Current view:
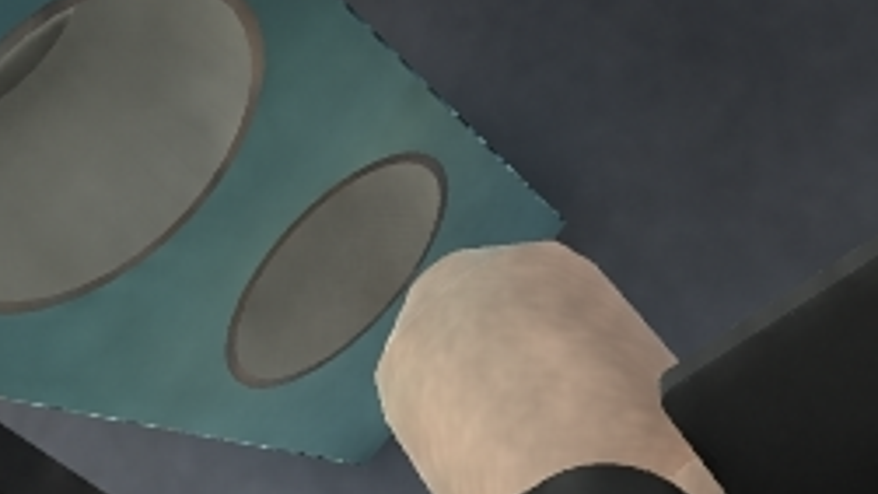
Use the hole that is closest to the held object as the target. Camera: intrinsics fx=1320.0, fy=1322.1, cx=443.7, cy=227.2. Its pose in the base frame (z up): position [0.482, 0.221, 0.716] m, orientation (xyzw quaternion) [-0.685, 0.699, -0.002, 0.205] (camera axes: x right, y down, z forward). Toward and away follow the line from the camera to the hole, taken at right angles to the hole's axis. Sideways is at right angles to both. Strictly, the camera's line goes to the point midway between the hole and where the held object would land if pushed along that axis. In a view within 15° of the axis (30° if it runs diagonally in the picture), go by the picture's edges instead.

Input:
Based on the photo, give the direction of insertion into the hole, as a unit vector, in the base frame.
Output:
[0.67, 0.74, 0.00]
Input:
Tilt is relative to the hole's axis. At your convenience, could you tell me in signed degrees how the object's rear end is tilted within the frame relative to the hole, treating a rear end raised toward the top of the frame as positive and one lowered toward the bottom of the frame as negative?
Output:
-11.6°
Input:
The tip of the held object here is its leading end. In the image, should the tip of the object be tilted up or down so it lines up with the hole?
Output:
down
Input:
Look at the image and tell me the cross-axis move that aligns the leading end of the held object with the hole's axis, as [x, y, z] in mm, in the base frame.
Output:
[-5.8, 5.2, 0.7]
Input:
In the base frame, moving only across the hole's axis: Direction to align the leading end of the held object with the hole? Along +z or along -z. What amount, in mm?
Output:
0.7 mm +z
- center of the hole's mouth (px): (342, 273)
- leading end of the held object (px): (440, 274)
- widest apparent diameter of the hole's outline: 272 px
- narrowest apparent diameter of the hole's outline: 117 px
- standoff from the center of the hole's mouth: 9.6 mm
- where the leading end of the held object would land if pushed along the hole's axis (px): (386, 227)
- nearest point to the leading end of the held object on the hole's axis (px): (396, 322)
